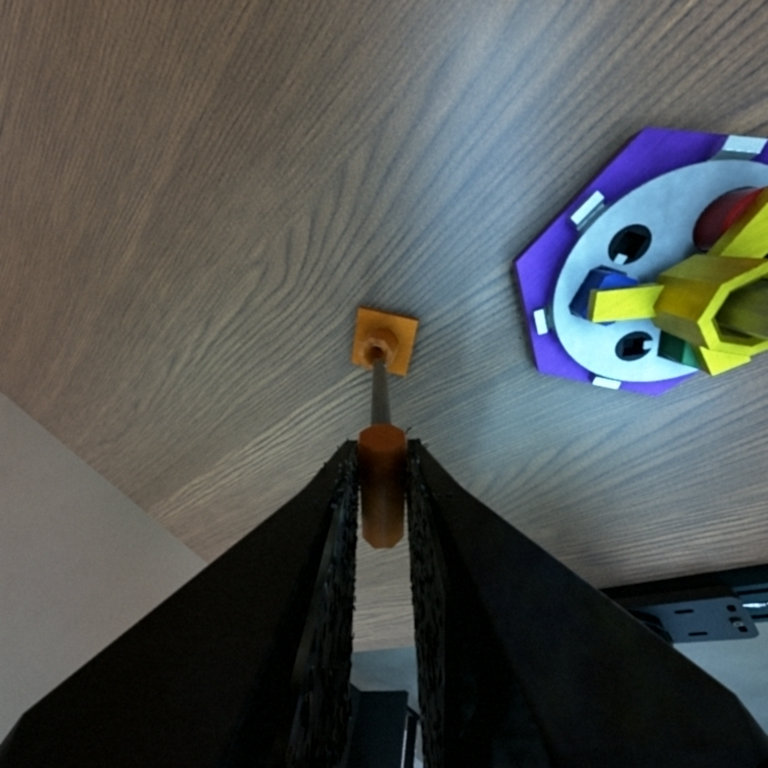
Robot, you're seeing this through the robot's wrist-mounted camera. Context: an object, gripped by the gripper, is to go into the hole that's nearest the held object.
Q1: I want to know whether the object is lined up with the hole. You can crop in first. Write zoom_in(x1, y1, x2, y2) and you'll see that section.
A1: zoom_in(330, 310, 430, 410)
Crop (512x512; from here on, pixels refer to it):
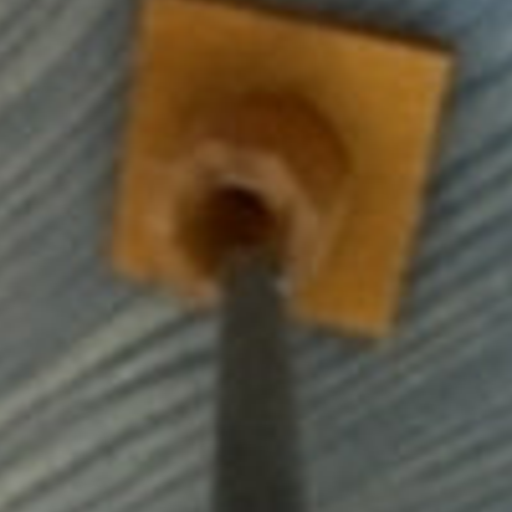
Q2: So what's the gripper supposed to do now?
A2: Swing the object's rear end 13° left and 3° down in the image, pivoting on its leading end. Move the object 7 mm left. Then push it straight in.
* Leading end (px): (253, 268)
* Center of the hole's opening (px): (229, 231)
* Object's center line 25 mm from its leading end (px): (255, 338)
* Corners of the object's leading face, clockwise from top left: (227, 244), (278, 243), (278, 292), (228, 292)
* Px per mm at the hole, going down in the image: 6.4
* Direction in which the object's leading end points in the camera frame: [-0.02, -0.41, 0.91]
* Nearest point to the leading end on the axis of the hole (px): (206, 265)
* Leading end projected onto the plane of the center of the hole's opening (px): (273, 234)
